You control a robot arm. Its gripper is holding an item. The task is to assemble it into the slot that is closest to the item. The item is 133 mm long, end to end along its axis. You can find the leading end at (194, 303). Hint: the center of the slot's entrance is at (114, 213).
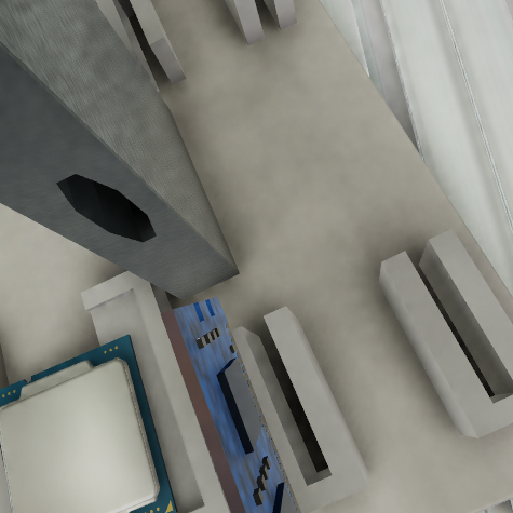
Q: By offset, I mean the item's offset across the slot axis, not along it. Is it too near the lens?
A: Yes
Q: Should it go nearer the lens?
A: No
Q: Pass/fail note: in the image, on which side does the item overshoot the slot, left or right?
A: Right
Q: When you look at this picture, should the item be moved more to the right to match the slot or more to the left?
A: left
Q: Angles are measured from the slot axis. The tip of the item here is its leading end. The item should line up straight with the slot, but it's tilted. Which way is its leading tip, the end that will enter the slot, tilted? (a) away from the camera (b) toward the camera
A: b
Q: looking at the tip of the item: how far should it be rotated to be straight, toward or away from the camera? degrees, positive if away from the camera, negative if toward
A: +12°
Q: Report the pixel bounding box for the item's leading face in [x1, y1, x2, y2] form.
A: [160, 296, 217, 314]
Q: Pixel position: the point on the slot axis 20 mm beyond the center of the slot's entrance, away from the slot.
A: (157, 340)
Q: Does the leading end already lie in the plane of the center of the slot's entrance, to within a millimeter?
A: No
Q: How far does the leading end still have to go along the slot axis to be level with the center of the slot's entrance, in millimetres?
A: 19.9 mm
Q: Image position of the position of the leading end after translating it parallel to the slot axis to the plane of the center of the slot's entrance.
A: (143, 168)
